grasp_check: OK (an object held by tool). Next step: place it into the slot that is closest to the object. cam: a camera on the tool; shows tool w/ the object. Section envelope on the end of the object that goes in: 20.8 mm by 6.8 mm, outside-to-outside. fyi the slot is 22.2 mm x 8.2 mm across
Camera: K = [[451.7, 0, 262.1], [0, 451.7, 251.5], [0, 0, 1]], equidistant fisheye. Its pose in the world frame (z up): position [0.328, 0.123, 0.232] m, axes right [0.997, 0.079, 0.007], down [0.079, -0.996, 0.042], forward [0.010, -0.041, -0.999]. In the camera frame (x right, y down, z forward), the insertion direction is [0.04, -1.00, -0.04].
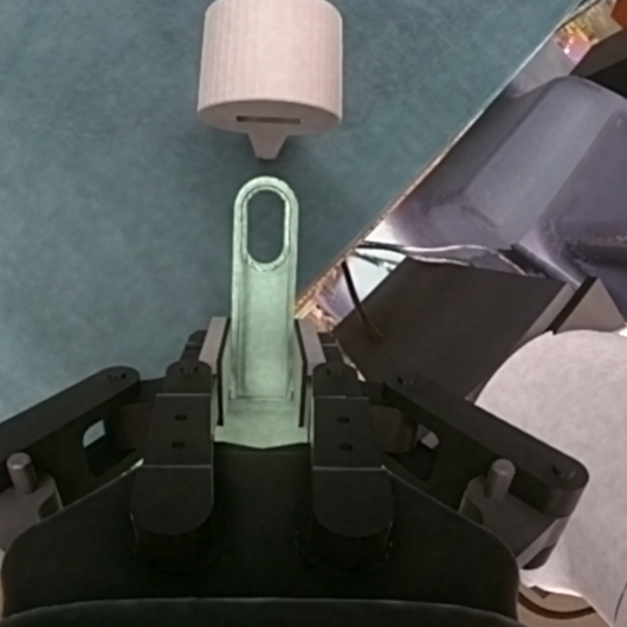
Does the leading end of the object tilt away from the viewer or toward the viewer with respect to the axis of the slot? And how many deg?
Toward, 10°

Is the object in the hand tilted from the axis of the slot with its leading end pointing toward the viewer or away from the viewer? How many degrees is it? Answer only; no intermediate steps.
Toward, 10°

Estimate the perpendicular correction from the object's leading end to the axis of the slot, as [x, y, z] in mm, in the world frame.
[-0.1, 0.0, -6.0]

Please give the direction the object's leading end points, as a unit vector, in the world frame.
[-0.05, 0.98, 0.18]

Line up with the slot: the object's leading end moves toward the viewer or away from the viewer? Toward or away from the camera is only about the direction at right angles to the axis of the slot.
Away
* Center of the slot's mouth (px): [269, 120]
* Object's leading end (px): [267, 177]
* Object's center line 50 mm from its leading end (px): [262, 324]
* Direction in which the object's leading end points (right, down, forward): [0.03, -0.98, -0.22]
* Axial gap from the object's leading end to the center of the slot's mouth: 20 mm
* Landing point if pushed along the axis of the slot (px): [269, 115]
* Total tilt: 10°
